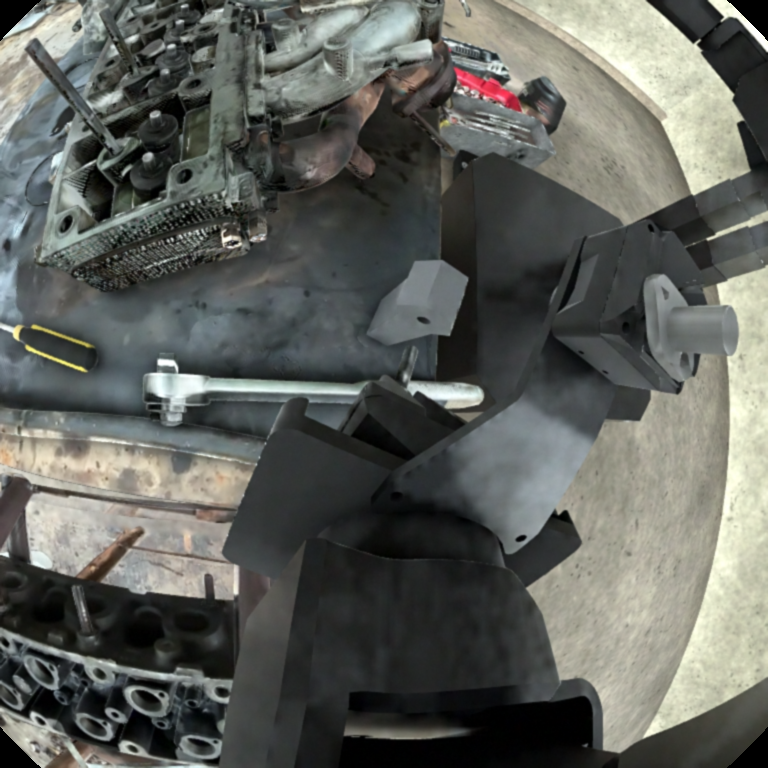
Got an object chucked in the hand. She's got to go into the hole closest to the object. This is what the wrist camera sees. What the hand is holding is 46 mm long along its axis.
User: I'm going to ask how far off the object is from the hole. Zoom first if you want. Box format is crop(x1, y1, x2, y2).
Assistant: crop(370, 300, 470, 400)
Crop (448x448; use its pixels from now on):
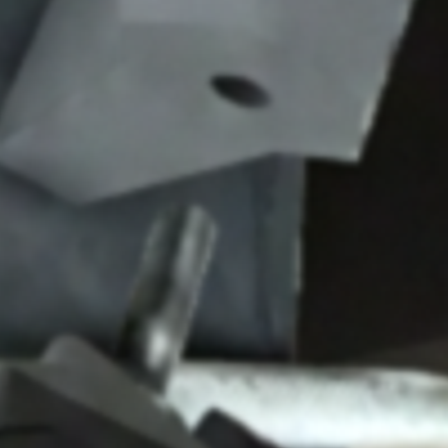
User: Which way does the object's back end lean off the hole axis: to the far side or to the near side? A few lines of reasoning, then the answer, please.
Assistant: If it were straight, the object would be seen about 71° from end-on
It's seen about 46° from end-on
Its back end leans 71 - 46 = 25° to the near side, so its leading end points to the far side
Answer: near side
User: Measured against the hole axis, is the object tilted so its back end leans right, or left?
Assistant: right
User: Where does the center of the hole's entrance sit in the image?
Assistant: (241, 92)
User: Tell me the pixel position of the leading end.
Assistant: (186, 224)
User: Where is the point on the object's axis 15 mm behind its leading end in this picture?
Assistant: (160, 308)
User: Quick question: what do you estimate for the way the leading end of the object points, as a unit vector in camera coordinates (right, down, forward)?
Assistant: [0.26, -0.75, 0.60]
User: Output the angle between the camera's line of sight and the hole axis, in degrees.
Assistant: 66
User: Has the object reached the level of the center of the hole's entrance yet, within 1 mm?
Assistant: no
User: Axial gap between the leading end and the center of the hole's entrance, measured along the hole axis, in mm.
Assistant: 18.5 mm
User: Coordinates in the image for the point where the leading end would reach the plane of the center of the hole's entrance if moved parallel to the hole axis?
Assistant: (234, 100)
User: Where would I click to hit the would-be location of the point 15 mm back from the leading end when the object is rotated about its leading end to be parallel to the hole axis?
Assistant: (144, 328)
